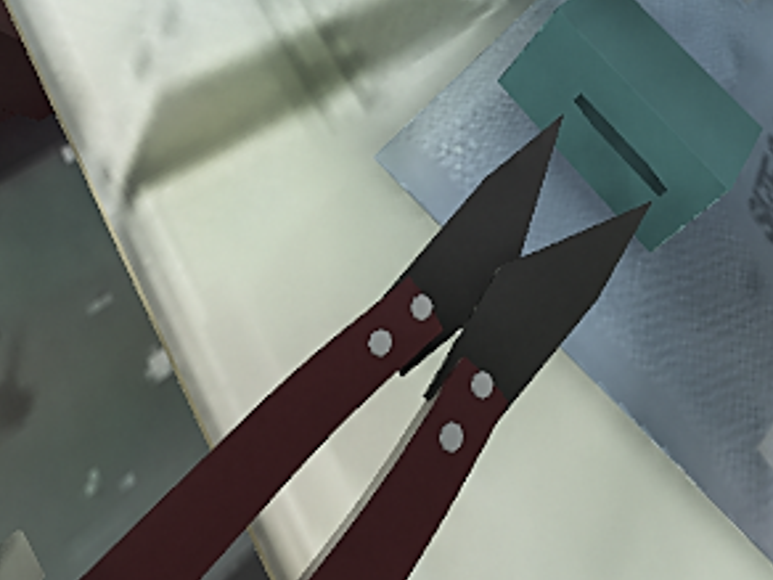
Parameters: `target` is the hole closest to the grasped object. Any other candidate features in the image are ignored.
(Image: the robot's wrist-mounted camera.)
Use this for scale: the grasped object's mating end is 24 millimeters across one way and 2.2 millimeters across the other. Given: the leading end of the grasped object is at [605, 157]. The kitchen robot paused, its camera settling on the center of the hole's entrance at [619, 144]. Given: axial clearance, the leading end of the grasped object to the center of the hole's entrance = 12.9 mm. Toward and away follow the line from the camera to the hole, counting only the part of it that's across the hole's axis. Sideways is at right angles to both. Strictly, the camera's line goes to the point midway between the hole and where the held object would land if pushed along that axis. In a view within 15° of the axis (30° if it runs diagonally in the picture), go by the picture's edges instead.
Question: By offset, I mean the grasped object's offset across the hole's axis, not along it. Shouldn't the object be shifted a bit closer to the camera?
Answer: No
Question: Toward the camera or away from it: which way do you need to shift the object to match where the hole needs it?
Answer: Away
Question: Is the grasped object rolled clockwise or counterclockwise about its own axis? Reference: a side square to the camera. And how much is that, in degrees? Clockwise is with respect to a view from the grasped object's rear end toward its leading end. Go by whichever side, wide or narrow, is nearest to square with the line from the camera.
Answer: 0°
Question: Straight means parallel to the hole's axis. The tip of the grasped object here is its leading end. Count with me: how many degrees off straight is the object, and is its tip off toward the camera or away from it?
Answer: 5 degrees, toward the camera.
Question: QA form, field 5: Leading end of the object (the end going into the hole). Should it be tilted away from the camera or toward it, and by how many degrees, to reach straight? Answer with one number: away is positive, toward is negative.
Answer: 5°
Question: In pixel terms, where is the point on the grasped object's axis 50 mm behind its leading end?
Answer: [412, 387]
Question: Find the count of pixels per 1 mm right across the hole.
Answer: 5.1
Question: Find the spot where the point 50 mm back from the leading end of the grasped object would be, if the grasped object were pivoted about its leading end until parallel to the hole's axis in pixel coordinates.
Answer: [424, 371]
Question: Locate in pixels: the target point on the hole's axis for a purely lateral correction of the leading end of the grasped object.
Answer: [589, 179]
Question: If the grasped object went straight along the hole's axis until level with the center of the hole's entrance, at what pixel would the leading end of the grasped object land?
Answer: [634, 123]
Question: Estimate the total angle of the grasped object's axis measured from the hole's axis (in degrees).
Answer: 5°
